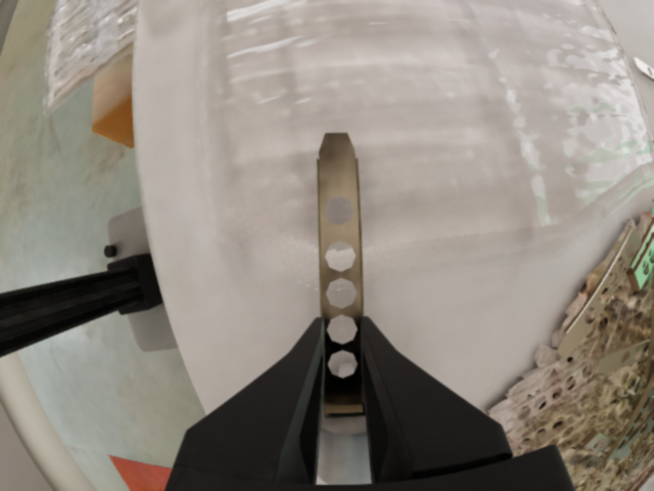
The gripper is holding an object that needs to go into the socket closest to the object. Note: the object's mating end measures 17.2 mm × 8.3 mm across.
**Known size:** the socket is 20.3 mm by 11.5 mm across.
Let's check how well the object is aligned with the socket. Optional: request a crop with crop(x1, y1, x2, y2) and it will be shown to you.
crop(280, 230, 510, 460)
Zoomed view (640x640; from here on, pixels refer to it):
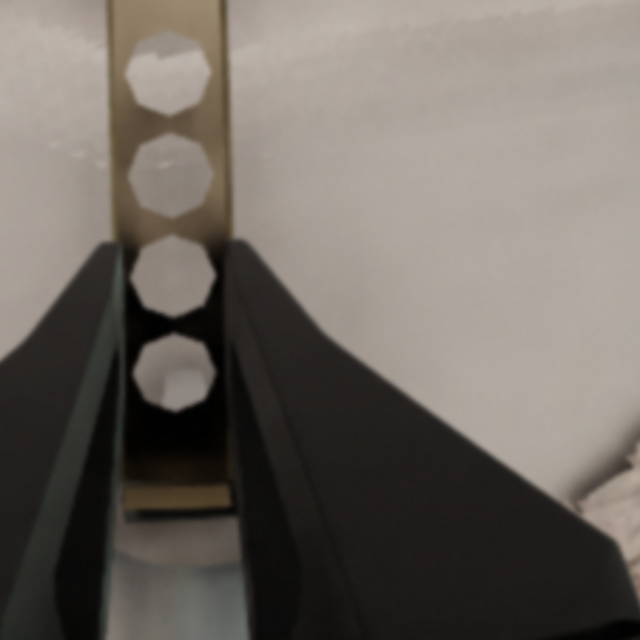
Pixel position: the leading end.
(177, 496)
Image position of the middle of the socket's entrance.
(195, 496)
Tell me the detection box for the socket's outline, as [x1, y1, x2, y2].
[130, 472, 265, 519]
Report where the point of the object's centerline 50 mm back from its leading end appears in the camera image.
(171, 171)
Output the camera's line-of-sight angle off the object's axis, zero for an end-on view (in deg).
62 degrees
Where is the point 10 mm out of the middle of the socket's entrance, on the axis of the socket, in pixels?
(194, 444)
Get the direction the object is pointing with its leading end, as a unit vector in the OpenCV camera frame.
[0.03, 1.00, -0.07]
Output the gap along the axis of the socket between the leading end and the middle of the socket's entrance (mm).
3 mm
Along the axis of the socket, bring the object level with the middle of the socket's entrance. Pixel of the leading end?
(177, 512)
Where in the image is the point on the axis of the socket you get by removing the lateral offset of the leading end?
(195, 480)
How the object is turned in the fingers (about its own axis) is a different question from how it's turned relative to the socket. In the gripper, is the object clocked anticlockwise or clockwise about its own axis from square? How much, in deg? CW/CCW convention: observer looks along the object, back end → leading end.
Anticlockwise, 1 degree
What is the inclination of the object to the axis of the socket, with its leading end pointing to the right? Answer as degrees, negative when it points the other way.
-1
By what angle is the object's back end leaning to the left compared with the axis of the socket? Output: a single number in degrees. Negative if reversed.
-1
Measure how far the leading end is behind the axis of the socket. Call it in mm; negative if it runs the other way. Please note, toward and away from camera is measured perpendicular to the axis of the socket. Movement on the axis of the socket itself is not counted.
-4
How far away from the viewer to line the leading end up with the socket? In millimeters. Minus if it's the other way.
4
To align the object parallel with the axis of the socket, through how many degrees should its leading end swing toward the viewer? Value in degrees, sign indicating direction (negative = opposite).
-7
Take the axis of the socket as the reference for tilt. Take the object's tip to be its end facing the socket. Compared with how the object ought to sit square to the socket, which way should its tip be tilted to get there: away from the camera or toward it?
Away from the camera
